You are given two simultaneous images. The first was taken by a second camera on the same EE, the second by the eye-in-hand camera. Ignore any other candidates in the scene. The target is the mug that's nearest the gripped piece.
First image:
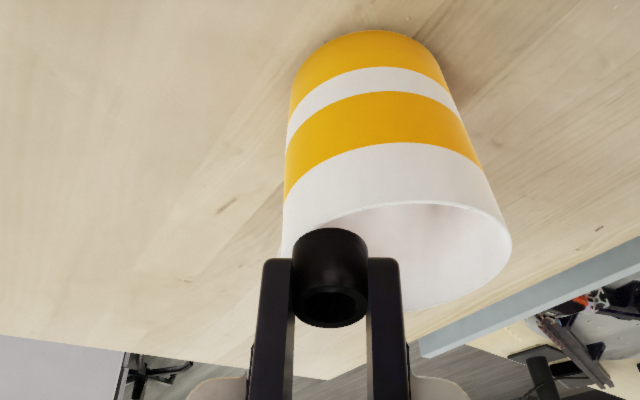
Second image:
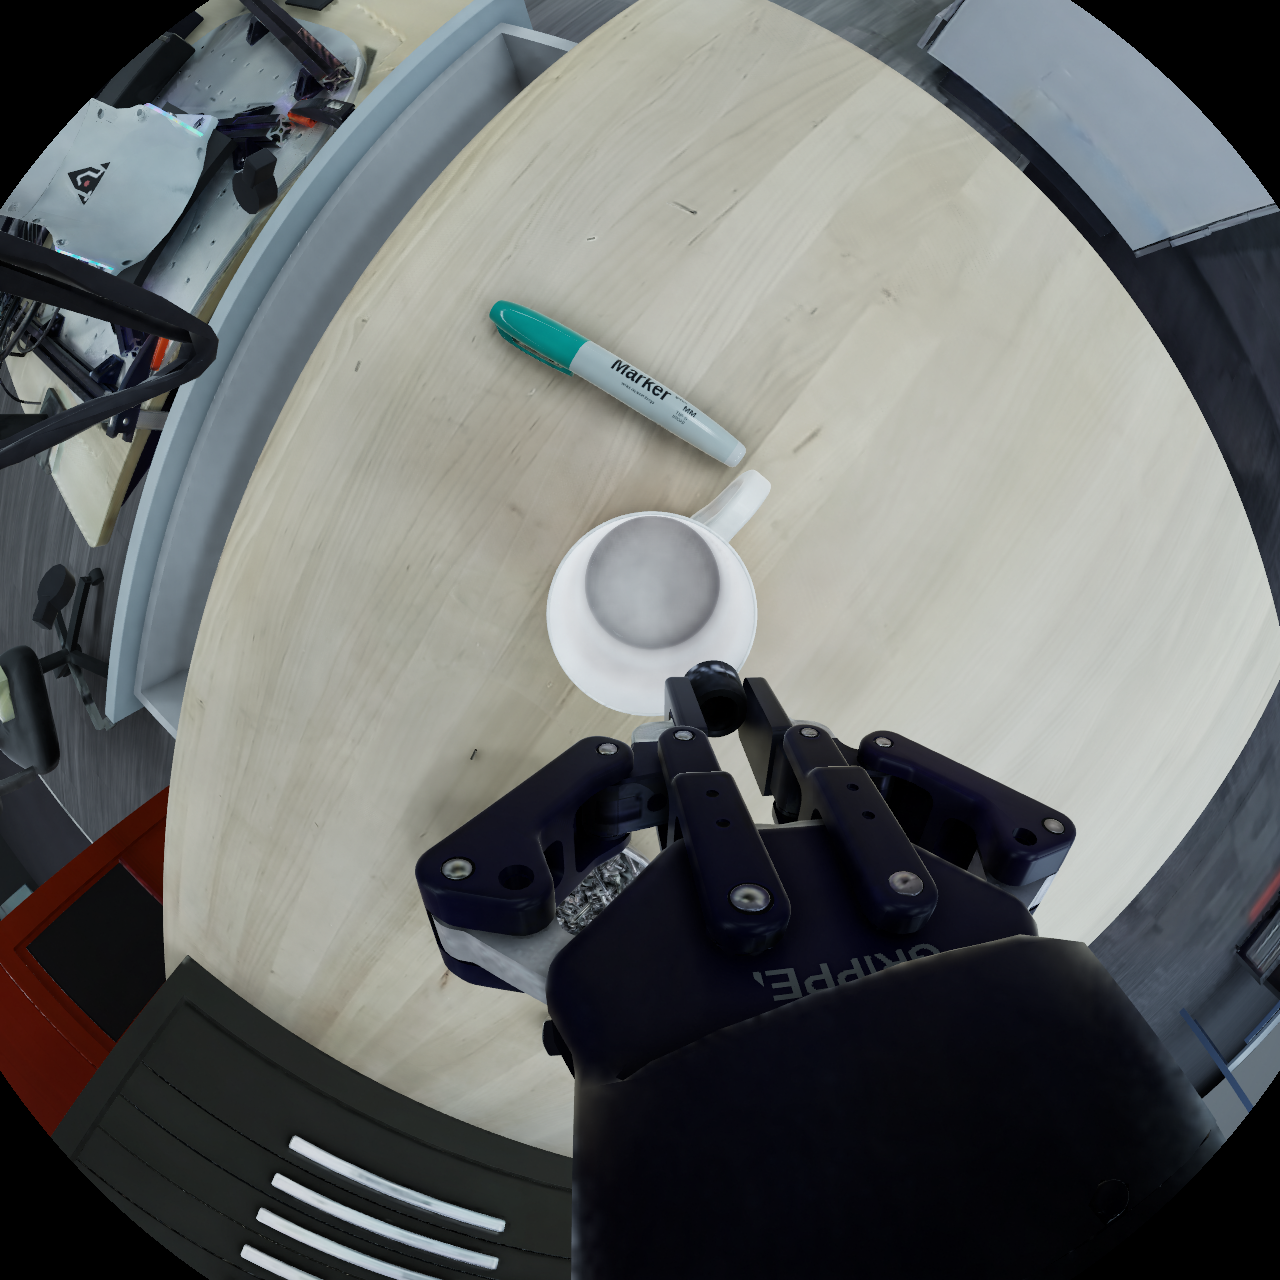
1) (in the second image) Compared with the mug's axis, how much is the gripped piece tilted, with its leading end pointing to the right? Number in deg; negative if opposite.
-2
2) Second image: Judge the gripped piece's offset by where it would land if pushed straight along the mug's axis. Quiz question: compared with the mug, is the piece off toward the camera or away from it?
Away from it
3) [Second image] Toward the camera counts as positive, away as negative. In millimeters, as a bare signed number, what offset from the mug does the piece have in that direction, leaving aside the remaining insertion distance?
-24.8
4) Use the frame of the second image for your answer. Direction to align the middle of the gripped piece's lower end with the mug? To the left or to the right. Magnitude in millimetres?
16.4 mm left
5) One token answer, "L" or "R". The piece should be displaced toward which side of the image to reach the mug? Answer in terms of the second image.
L
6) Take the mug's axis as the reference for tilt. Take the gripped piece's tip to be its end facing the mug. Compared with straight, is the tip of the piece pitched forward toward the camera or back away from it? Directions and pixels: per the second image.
The tip is pitched forward toward the camera.
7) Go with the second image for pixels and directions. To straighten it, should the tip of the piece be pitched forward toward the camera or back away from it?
The tip should be pitched back away from the camera.
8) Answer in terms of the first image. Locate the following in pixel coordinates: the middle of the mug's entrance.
(393, 269)
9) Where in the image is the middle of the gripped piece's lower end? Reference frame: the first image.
(330, 253)
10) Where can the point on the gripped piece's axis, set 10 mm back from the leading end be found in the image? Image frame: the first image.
(330, 283)
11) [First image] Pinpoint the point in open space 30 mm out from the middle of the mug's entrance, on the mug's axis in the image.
(410, 365)
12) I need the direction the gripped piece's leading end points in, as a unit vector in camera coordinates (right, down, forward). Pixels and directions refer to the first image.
[0.02, -0.68, 0.74]
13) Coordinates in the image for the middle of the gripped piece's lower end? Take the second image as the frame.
(710, 686)
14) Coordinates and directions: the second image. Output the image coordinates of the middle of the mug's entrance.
(651, 618)
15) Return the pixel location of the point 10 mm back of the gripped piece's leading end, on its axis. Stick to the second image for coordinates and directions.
(714, 702)
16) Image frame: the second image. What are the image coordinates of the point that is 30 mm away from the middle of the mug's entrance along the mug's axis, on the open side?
(650, 644)
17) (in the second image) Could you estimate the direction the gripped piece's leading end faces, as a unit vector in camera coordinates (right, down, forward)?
[-0.03, -0.44, 0.90]
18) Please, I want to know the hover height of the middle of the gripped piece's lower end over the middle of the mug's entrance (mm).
5.8
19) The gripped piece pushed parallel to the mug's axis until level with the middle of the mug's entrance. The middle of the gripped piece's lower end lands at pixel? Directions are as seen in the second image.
(708, 680)
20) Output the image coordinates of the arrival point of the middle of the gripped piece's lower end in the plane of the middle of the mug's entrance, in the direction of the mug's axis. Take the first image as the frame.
(328, 235)
